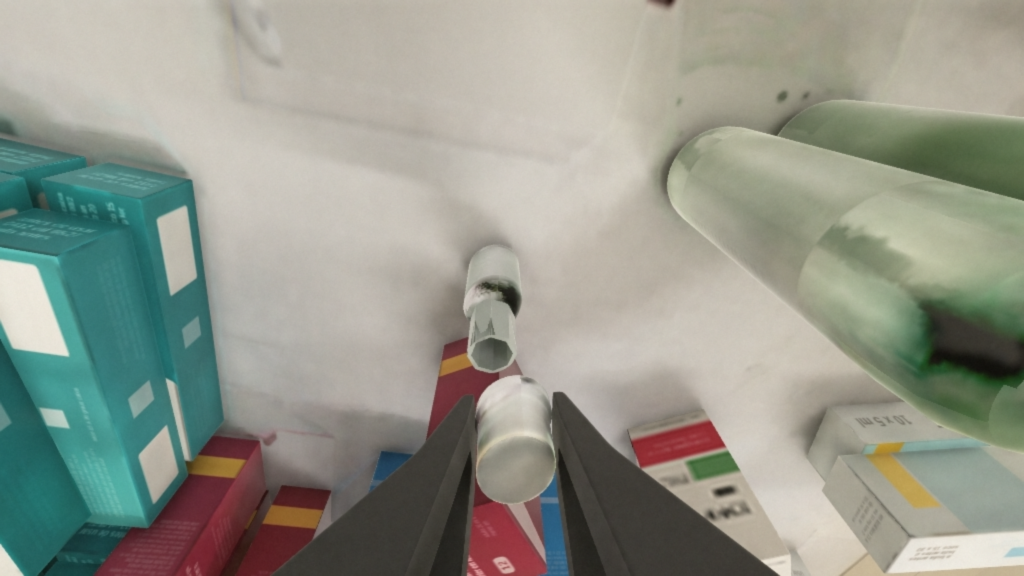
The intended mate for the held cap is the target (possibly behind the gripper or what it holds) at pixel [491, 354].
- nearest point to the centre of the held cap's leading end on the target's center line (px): (490, 407)
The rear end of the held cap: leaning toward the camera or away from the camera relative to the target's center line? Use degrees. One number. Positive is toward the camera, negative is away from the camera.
18
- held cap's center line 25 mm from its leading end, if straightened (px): (515, 484)
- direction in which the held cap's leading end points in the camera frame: [-0.02, -0.19, 0.98]
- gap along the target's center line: 25.3 mm
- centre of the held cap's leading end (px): (512, 407)
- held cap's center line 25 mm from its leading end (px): (515, 458)
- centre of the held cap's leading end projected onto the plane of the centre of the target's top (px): (510, 354)
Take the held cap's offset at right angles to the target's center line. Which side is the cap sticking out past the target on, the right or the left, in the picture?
right
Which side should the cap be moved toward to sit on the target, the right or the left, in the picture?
left
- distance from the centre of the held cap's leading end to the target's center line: 6.5 mm
